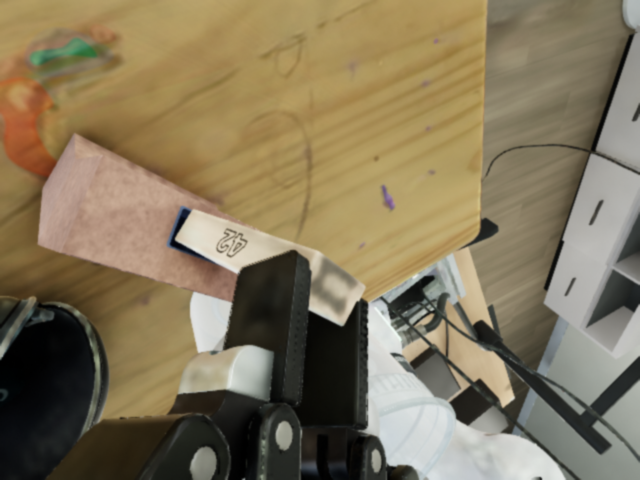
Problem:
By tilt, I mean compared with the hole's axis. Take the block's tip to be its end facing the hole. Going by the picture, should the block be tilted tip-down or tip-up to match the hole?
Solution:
tip-down

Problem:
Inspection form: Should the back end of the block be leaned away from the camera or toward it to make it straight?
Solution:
The back end should be leaned 3° away from the camera.

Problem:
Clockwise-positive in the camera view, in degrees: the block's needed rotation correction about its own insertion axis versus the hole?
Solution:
-8°

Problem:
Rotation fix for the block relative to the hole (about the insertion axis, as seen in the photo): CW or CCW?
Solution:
CCW

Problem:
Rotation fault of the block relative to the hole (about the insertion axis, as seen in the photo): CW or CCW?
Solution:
CW
